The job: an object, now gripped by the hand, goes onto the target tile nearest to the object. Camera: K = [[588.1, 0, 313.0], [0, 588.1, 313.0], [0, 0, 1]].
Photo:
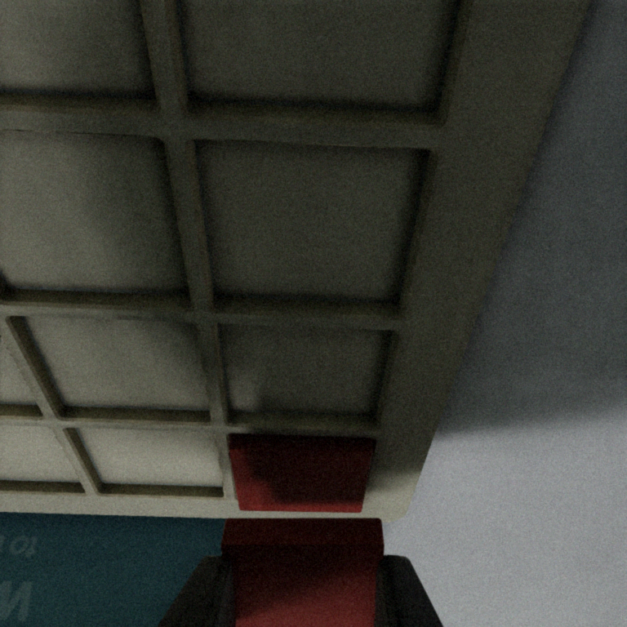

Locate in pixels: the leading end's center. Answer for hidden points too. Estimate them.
(304, 569)
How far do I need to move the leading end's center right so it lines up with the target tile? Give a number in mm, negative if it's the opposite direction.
-1.1
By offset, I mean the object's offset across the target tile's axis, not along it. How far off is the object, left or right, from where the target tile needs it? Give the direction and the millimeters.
1.1 mm right
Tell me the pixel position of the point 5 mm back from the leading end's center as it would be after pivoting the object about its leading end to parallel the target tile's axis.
(304, 601)
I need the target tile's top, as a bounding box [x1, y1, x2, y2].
[227, 448, 373, 514]
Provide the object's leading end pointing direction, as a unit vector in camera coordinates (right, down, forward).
[0.01, -0.48, 0.88]
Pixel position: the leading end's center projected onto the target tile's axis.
(298, 570)
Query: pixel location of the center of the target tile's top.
(300, 484)
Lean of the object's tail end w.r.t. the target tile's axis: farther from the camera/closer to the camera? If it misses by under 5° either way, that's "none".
closer
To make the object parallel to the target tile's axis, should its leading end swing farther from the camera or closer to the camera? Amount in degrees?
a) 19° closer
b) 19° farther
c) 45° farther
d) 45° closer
a
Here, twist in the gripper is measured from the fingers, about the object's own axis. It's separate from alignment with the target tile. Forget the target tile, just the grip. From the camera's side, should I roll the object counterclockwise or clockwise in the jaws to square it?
clockwise
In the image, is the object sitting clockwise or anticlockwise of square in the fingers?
anticlockwise
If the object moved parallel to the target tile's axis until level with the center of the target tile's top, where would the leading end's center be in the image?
(306, 482)
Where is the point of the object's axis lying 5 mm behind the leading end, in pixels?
(303, 596)
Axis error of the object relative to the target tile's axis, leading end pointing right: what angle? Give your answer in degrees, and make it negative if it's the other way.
0
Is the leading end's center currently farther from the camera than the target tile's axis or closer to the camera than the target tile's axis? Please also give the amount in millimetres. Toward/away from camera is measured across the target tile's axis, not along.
closer, 0.6 mm
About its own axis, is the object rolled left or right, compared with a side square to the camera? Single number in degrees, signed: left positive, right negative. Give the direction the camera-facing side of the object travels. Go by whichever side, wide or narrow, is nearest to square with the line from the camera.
+2
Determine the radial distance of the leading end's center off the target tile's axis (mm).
1.2 mm
